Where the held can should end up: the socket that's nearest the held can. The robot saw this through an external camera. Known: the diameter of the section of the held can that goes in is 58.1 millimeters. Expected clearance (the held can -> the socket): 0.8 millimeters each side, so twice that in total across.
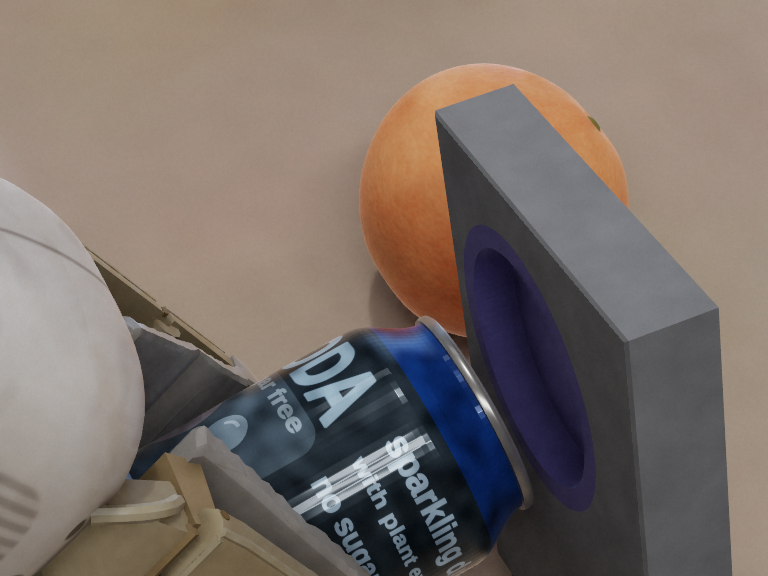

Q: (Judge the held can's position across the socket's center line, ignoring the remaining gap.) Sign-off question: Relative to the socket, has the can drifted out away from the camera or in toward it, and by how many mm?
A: Out away from the camera, 35 mm
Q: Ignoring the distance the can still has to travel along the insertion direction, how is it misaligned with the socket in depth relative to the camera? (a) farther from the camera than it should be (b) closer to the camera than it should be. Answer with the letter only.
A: a
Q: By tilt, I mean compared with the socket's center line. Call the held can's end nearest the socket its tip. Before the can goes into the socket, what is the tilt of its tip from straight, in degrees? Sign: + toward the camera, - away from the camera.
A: +6°
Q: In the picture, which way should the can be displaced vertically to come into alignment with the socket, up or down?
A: Up
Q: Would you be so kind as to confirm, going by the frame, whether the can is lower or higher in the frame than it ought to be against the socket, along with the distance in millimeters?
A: Lower, 5 mm
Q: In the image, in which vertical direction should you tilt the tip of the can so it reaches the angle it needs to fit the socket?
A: Down
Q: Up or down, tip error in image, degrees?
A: Up 9°
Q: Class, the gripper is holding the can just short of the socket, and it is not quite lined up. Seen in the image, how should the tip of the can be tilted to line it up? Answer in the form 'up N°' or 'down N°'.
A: down 9°
